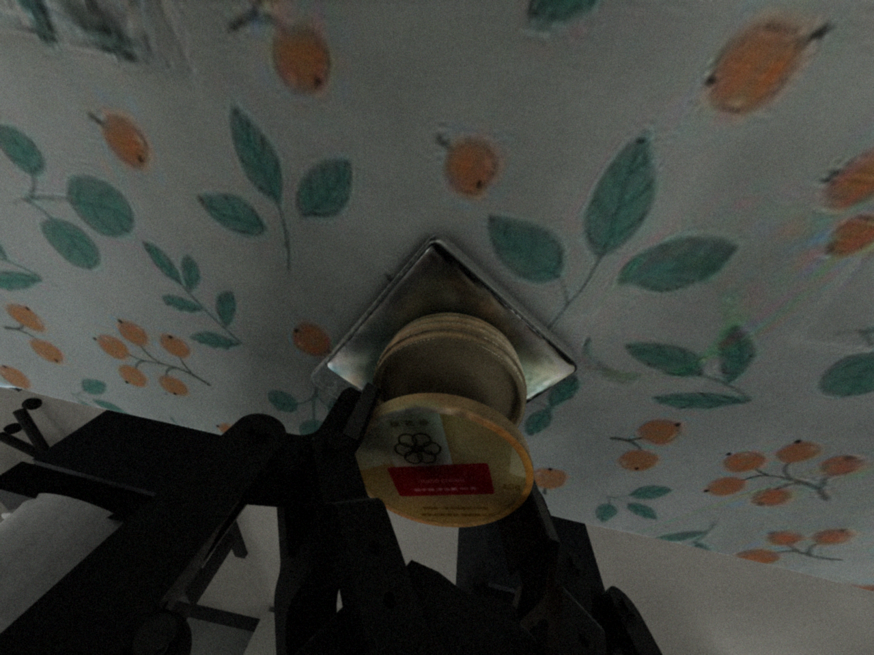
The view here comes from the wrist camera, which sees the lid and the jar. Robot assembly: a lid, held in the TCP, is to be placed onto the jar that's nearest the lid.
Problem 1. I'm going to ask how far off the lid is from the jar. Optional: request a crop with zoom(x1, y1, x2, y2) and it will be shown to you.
zoom(280, 260, 570, 550)
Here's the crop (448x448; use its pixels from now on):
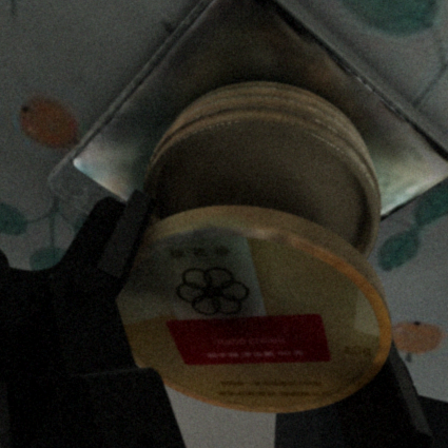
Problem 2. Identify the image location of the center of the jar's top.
(257, 222)
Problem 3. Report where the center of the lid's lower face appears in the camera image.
(247, 309)
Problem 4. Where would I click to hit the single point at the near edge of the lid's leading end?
(260, 206)
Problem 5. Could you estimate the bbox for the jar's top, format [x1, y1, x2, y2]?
[140, 121, 379, 302]
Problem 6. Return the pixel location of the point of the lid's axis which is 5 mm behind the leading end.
(245, 326)
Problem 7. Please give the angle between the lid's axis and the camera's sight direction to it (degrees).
53°
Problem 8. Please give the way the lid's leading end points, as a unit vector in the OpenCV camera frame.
[0.12, -0.47, 0.87]
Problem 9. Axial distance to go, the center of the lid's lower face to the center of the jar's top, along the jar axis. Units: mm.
20.6 mm
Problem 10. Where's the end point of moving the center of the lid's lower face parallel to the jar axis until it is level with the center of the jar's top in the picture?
(254, 252)
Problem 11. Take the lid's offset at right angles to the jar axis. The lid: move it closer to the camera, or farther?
Closer
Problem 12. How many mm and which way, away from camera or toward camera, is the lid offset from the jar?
12.5 mm away from the camera.
